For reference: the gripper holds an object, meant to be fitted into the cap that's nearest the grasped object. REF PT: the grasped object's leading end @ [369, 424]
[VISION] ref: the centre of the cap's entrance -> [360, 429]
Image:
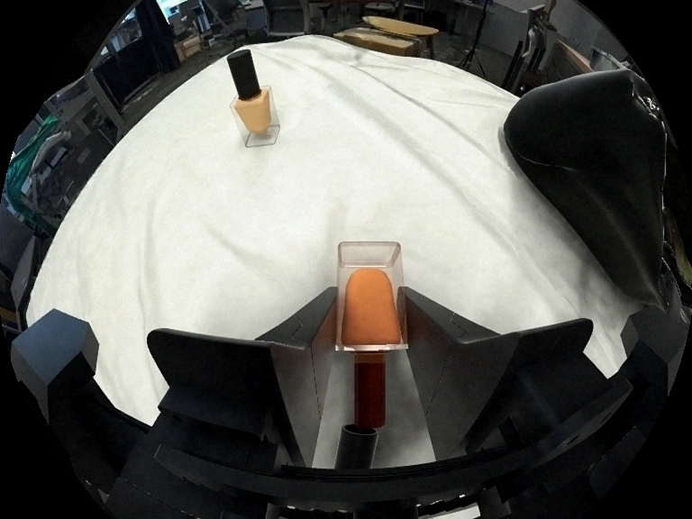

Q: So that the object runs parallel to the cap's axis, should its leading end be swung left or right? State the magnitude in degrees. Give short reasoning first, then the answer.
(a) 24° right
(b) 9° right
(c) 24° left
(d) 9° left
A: Leading end at [369, 424]
50 mm back along its center line: [369, 309]
If it were straight, that would be at [386, 311]
The difference has a component of 17.7 px left
At about 2.3 px/mm, that's 17.7 / 2.3 = 7.7 mm
Its rear end leans asin(7.7 / 50) = 9° that way, so its leading end points right
Answer: d
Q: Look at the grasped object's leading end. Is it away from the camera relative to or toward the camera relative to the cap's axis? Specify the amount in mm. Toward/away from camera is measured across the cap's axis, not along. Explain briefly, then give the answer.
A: Leading end at [369, 424], cap at [360, 429]
Gap along the axis ≈ 5.0 mm
Pushed straight in, it lands at [367, 434]
Its miss has a component of 4.4 px toward the camera
Scale that way ≈ 0.64 px/mm
Offset = 4.4 / 0.64 = 6.9 mm
Answer: Toward, 6.9 mm
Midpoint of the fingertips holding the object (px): [363, 297]
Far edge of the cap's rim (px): [361, 425]
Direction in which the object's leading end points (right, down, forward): [0.00, 0.93, -0.37]
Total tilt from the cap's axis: 9°
